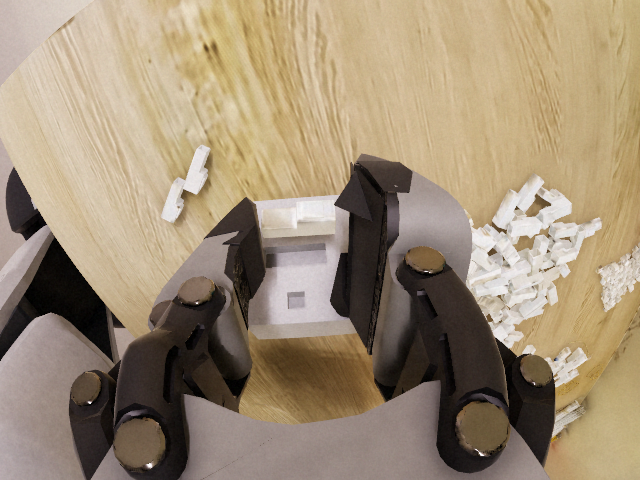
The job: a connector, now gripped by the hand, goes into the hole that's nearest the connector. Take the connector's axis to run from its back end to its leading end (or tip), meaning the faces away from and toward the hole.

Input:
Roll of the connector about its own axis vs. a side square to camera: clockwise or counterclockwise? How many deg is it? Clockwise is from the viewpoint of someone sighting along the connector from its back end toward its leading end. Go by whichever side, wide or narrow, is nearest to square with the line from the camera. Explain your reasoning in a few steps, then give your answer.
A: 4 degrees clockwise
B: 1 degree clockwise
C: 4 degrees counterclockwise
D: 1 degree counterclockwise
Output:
Across its leading end, its midline runs from [263, 228] to [334, 224]
Square to the camera, that would run from [263, 230] to [333, 222]
So it's rolled about 4° clockwise
=> A
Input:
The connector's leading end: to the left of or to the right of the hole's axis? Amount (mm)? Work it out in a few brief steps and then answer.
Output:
Leading end at [298, 226], hole at [294, 255]
Gap along the axis ≈ 21.4 mm
Pushed straight in, it lands at [303, 253]
Its miss has a component of 9.0 px right
Scale that way ≈ 2.37 px/mm
Offset = 9.0 / 2.37 = 3.8 mm
=> Right, 3.8 mm
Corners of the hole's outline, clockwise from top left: [263, 247], [325, 242], [327, 263], [263, 268]
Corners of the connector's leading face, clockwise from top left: [264, 218], [333, 214], [335, 234], [263, 238]
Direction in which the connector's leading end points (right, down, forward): [0.01, 0.51, 0.86]
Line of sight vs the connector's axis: 34 degrees
